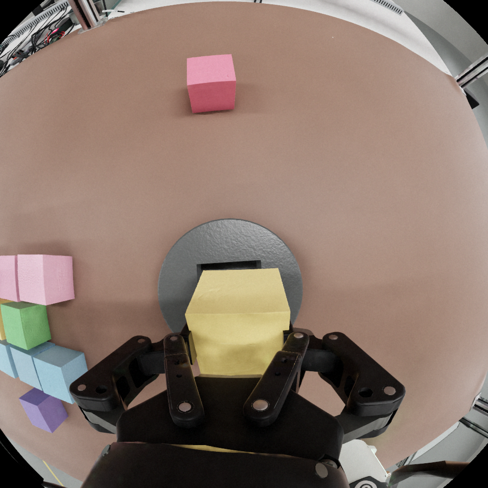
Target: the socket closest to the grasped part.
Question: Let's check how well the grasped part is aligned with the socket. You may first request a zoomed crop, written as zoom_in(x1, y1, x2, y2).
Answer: zoom_in(160, 240, 300, 380)
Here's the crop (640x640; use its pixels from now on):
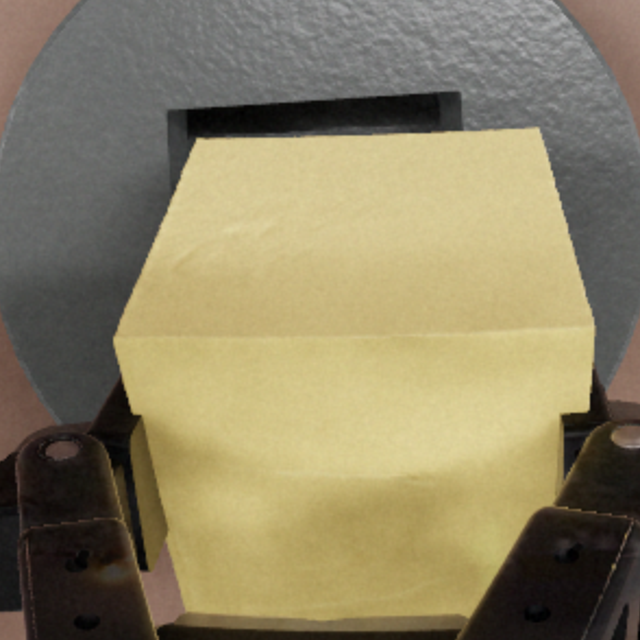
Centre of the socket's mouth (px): (322, 244)
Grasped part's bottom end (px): (374, 273)
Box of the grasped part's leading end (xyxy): [194, 126, 540, 392]
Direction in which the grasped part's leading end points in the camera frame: [0.03, -0.33, 0.94]
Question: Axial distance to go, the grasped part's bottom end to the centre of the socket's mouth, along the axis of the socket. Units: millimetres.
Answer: Unclear from nearly end-on: roughly 24 to 46 mm. A look from the side would help.
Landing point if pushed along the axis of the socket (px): (365, 249)
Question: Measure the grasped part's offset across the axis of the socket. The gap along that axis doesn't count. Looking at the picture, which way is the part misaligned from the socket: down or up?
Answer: Down
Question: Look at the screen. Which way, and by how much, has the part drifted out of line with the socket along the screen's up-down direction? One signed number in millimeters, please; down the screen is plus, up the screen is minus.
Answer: +1.3 mm
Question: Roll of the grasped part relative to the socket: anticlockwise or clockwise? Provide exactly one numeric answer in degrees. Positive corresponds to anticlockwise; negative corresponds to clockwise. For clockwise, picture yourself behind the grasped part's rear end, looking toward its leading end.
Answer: 0
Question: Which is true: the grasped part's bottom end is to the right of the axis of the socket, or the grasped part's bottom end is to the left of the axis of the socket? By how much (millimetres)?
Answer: 9.4 mm right
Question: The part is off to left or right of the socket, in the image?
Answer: Right
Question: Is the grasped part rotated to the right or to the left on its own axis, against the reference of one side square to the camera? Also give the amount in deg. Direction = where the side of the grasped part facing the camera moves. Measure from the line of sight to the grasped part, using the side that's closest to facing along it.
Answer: 6° left
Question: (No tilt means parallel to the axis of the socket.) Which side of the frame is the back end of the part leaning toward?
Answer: Left
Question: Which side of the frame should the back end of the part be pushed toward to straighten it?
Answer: Right
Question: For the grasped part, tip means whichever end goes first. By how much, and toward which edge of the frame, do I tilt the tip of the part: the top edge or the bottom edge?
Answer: 23° toward the bottom edge
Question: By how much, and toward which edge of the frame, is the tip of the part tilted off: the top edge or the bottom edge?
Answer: 23° toward the top edge
